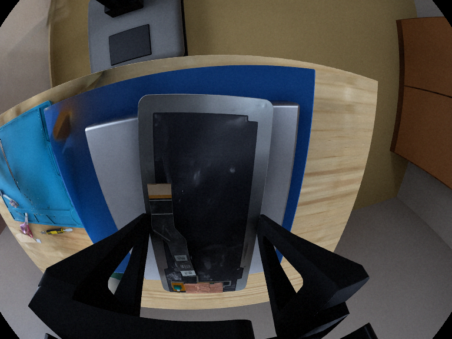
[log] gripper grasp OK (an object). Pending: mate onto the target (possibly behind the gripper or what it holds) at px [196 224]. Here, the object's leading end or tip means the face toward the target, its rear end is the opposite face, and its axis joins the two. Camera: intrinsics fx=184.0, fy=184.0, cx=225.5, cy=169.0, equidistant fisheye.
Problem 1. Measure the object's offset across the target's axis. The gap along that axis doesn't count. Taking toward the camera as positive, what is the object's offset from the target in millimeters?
24 mm
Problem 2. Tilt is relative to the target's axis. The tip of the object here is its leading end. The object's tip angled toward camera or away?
away
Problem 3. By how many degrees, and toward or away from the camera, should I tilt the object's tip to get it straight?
7 degrees, toward the camera.
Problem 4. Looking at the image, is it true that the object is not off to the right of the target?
No
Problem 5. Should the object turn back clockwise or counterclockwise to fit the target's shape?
counterclockwise
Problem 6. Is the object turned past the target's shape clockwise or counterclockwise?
clockwise
